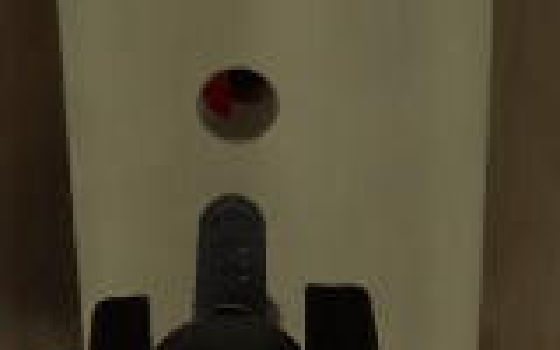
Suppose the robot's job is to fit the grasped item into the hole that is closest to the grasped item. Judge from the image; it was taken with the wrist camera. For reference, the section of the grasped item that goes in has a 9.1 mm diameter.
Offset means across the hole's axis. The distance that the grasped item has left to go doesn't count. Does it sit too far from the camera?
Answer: No.
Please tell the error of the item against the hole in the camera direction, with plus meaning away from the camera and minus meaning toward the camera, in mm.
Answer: -1.5 mm
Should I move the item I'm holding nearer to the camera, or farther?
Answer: I should move it farther.
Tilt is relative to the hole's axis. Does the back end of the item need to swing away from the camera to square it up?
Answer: No
